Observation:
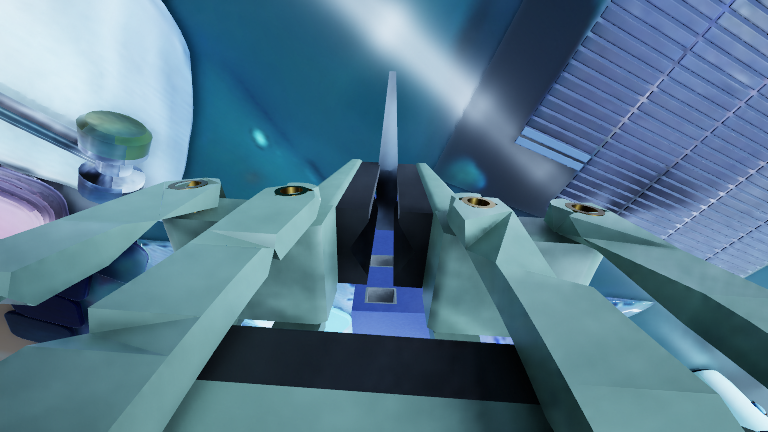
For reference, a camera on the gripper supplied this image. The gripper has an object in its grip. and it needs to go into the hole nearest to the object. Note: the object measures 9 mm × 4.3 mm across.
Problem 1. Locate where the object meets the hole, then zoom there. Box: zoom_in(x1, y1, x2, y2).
zoom_in(300, 120, 480, 300)
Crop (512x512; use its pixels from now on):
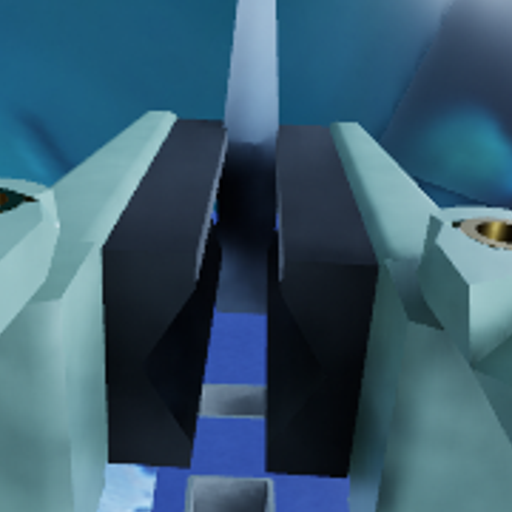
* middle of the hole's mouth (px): (233, 400)
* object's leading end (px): (242, 307)
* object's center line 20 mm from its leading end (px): (248, 189)
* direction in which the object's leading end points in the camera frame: [-0.04, 0.90, 0.44]
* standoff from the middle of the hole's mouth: 22.8 mm
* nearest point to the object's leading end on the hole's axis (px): (238, 299)
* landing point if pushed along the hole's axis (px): (236, 409)
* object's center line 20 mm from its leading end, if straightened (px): (248, 196)
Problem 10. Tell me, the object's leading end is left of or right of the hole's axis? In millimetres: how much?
0.7 mm right
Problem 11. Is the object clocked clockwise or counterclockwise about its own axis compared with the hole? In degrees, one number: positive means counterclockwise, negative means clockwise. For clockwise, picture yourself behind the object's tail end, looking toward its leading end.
-2
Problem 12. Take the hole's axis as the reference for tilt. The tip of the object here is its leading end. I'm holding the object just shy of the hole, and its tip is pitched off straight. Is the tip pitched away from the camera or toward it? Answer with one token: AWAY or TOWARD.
TOWARD
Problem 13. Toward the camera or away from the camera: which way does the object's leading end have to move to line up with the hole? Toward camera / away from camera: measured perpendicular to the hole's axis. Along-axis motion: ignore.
away
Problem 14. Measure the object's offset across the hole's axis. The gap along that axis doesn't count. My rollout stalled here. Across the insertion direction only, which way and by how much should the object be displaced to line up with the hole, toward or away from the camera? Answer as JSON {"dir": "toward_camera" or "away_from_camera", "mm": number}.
{"dir": "away_from_camera", "mm": 2.2}
